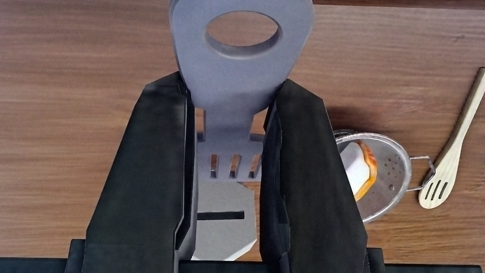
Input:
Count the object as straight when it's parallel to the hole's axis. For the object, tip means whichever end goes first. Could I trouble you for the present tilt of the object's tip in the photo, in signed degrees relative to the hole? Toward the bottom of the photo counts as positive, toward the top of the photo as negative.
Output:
-1.9°
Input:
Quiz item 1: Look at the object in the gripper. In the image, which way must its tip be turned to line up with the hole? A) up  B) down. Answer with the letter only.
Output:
B
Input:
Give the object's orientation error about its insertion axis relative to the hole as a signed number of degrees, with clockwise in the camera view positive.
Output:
1.6°
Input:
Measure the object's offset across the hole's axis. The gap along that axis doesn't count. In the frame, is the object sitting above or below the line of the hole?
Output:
Below
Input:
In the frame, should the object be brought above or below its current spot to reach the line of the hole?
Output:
Above
